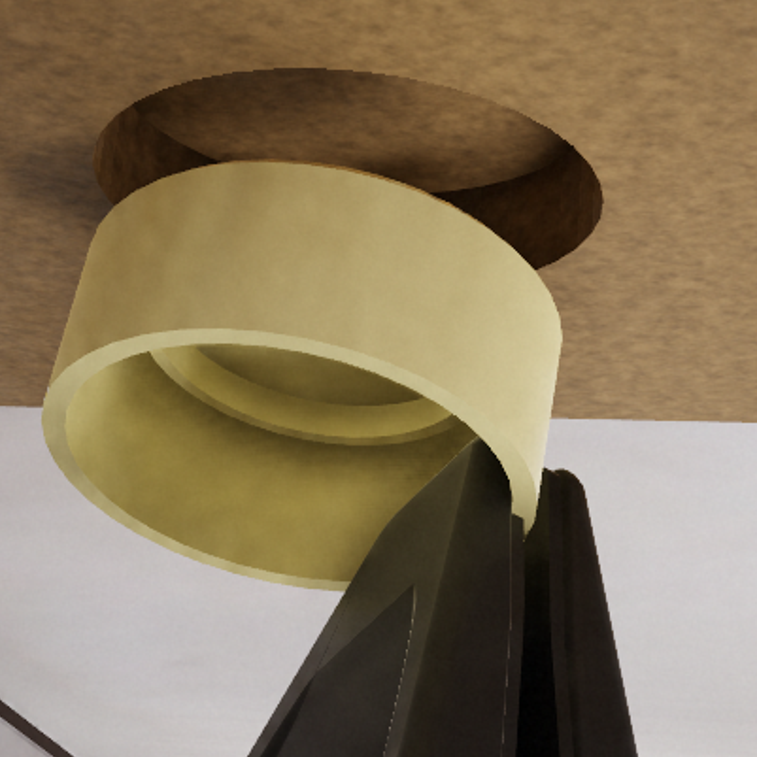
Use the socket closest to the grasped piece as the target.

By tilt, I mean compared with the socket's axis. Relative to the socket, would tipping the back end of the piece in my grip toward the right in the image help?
Yes

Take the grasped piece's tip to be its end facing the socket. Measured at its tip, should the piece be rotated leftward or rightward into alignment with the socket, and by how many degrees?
Leftward, 6°

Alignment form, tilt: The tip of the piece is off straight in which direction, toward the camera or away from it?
The tip is off straight by 11° away from the camera.

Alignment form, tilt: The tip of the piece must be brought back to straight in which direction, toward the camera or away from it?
The tip must be brought back 11° toward the camera.

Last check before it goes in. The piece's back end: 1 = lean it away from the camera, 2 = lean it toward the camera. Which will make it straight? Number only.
1

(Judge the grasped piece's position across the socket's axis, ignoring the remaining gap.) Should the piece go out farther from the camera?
No

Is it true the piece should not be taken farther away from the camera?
Yes

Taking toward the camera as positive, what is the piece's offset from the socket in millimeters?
-3.4 mm

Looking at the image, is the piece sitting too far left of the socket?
Yes

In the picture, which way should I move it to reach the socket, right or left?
right

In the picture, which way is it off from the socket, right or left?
left
